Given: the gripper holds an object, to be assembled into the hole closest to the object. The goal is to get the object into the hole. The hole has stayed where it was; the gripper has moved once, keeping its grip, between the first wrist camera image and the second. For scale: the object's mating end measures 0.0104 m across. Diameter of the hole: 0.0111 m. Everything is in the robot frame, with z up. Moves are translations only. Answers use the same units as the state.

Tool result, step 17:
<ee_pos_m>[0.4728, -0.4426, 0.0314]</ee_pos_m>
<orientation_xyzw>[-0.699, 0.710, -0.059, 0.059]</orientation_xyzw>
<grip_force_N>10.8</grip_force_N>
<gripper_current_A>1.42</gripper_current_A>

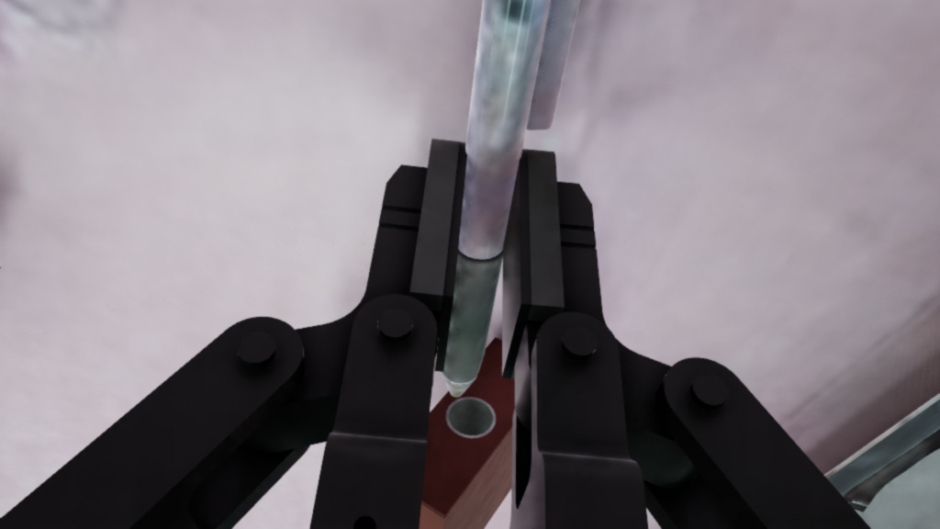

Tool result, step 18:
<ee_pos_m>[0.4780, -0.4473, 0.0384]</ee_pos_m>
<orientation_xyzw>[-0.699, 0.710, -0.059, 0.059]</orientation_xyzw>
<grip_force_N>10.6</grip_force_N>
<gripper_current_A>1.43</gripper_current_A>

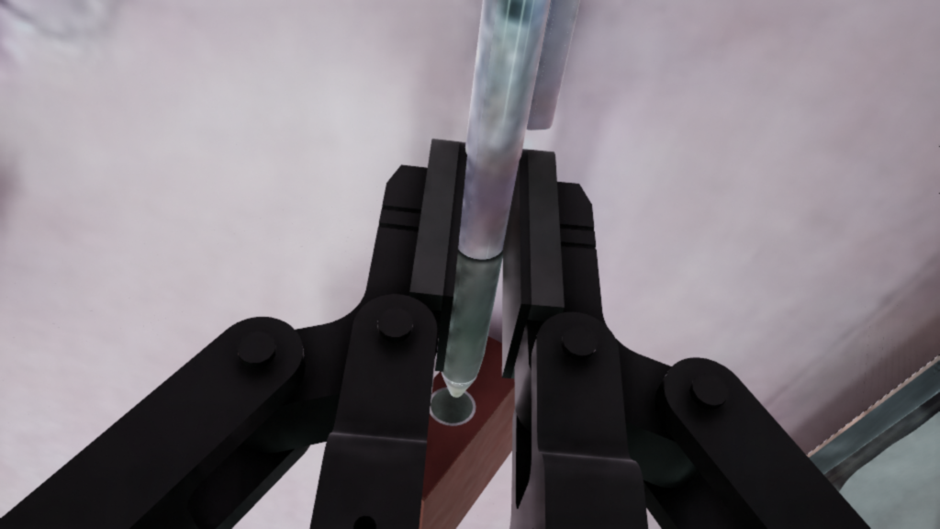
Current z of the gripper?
0.0384 m
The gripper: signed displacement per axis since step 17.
[0.0052, -0.0047, 0.0070]
